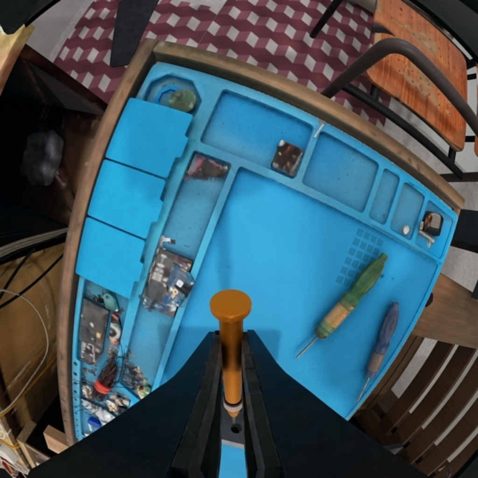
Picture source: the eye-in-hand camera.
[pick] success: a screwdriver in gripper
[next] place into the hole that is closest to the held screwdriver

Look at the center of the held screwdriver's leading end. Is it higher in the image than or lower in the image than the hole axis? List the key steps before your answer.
Leading end at (234,423), hole at (236,428)
Gap along the axis ≈ 4.7 mm
Pushed straight in, it lands at (233,424)
Its miss has a component of 3.8 px toward the top of the picture
Scale that way ≈ 1.36 px/mm
Offset = 3.8 / 1.36 = 2.8 mm
Final answer: Higher
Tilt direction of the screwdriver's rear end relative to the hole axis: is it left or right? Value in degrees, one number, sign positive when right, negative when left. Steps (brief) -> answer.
Leading end at (234,423)
50 mm back along its center line: (232,391)
If it were straight, that would be at (242,408)
The difference has a component of 9.2 px left
At about 2.1 px/mm, that's 9.2 / 2.1 = 4.4 mm
Its rear end leans asin(4.4 / 50) = 5° that way, so its leading end points right
Final answer: -5
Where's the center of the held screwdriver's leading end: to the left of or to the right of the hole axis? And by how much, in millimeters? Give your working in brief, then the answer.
Leading end at (234,423), hole at (236,428)
Gap along the axis ≈ 4.7 mm
Pushed straight in, it lands at (233,424)
Its miss has a component of 2.9 px left
Scale that way ≈ 1.52 px/mm
Offset = 2.9 / 1.52 = 1.9 mm
Final answer: Left, 1.9 mm
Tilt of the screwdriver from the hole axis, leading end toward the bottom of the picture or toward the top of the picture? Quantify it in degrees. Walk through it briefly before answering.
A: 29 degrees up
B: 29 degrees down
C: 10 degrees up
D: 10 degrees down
Leading end at (234,423)
50 mm back along its center line: (232,391)
If it were straight, that would be at (242,408)
The difference has a component of 16.9 px toward the top of the picture
At about 1.89 px/mm, that's 16.9 / 1.89 = 8.9 mm
Its rear end leans asin(8.9 / 50) = 10° that way, so its leading end points toward the bottom of the picture
Final answer: D
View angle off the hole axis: 9 degrees
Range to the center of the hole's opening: 17.6 cm
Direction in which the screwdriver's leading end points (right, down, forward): [0.00, 0.89, 0.46]
